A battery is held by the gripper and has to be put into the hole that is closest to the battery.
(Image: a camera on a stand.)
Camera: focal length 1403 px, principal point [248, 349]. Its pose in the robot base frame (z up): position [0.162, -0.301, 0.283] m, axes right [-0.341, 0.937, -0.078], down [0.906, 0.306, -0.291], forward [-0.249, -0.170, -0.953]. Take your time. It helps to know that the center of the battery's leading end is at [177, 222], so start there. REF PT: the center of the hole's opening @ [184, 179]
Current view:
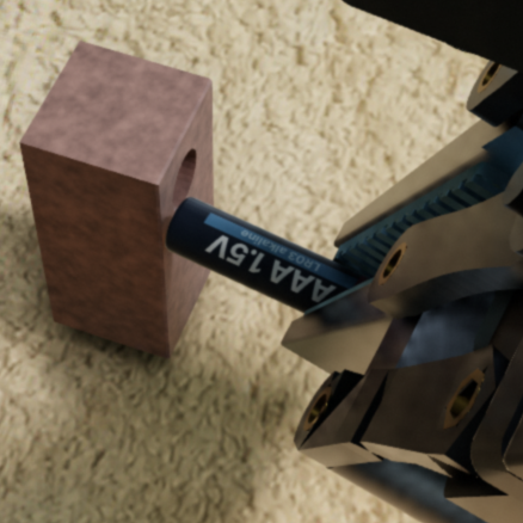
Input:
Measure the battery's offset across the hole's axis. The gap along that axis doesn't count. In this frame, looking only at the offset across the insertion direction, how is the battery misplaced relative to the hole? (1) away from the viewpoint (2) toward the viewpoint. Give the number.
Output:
2
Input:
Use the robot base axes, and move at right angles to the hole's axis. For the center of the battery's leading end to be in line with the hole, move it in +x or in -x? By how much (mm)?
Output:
-x, 9.8 mm
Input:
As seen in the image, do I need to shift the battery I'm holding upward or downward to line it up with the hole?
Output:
upward
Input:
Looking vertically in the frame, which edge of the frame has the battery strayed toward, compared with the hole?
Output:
The bottom edge
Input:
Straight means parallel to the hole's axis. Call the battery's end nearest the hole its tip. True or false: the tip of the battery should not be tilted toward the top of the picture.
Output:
True
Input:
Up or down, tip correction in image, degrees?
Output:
Down 6.9°
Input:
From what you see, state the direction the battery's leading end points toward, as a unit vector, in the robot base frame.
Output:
[-0.13, -0.99, 0.00]
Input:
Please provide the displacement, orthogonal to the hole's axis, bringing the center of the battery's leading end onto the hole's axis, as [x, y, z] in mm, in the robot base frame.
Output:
[-9.8, 0.0, -4.7]
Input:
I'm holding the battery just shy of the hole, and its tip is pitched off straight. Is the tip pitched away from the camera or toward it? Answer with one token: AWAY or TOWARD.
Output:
AWAY
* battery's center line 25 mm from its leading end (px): [304, 280]
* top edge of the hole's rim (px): [193, 148]
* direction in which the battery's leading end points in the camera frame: [-0.88, -0.42, 0.20]
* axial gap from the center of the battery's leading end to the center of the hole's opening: 2.9 mm
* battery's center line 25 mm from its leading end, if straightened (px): [311, 264]
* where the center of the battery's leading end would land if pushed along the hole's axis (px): [161, 217]
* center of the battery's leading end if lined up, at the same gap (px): [199, 184]
